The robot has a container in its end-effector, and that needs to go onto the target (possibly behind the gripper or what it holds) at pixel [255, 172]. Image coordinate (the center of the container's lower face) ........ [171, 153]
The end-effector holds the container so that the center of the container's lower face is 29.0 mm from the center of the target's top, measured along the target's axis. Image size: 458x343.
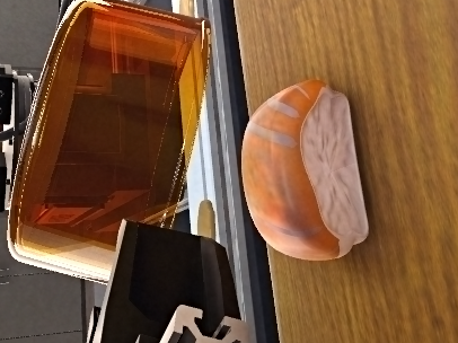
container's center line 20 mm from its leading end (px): [107, 137]
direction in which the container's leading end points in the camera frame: [0.97, 0.25, 0.09]
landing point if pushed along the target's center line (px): [254, 153]
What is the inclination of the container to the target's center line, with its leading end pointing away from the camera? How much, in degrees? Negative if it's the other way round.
-12.6
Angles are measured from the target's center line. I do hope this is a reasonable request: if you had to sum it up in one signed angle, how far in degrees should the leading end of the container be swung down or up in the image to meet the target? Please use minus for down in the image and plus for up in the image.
+14.2°
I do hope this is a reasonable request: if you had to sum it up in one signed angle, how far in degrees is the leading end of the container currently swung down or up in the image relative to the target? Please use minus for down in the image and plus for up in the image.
-14.2°
